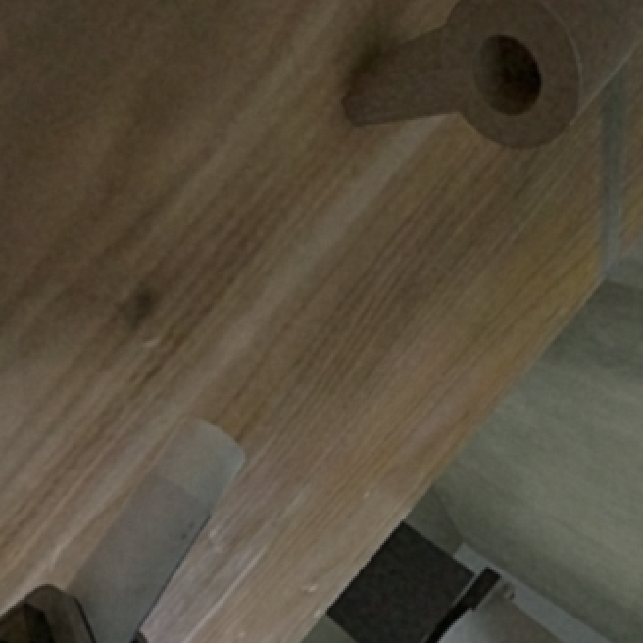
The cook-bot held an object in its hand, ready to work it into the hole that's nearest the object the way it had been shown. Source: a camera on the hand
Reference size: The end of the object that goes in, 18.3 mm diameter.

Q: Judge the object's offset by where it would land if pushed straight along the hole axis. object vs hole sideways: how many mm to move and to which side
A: 3.9 mm, left
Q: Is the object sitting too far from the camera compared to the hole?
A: No
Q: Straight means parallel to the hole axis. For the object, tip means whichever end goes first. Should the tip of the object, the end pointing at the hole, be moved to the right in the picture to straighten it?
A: Yes
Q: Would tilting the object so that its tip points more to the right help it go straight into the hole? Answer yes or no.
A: yes
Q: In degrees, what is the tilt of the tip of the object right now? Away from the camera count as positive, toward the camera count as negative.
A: +18°
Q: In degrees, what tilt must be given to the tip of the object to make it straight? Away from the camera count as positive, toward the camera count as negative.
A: -18°
